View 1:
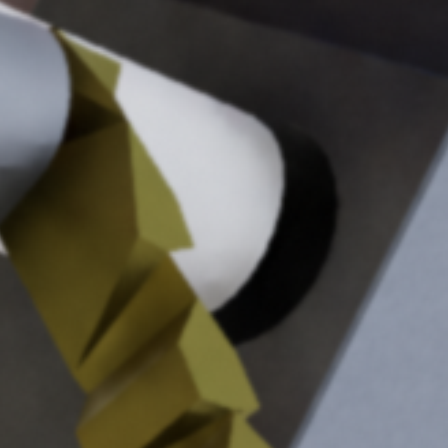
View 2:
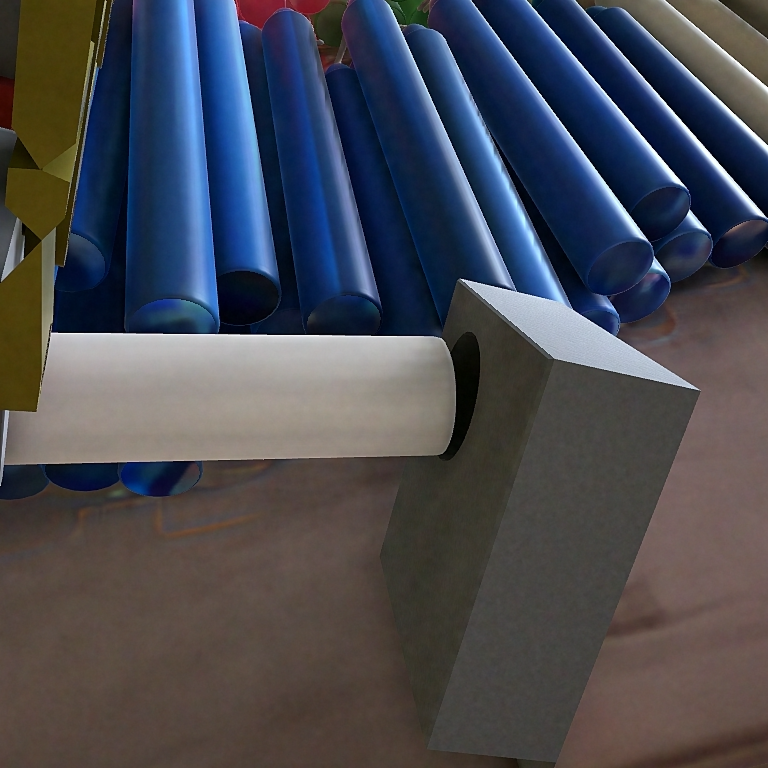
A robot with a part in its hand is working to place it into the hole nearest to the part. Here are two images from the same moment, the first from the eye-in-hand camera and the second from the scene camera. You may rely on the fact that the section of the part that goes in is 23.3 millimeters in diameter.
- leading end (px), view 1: (213, 218)
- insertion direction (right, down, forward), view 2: [0.96, 0.19, 0.20]
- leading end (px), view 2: (440, 395)
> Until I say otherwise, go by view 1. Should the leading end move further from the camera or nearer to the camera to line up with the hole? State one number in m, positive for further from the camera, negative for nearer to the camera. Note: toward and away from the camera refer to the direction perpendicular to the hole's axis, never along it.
-0.0006
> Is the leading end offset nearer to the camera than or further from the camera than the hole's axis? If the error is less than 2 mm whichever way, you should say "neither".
neither
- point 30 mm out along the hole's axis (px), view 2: (307, 366)
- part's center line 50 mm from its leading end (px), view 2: (179, 397)
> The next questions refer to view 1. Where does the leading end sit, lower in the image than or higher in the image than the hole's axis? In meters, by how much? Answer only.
higher, 0.0001 m
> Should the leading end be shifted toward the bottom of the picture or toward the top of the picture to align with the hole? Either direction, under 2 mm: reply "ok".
ok
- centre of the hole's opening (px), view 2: (455, 396)
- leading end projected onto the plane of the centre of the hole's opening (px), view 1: (231, 228)
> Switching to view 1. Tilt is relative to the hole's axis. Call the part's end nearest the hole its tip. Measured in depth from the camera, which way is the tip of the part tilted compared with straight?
Toward the camera
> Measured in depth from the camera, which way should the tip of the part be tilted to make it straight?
Away from the camera
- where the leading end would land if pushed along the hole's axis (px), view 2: (454, 398)
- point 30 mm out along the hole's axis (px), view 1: (33, 128)
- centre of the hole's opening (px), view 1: (234, 231)
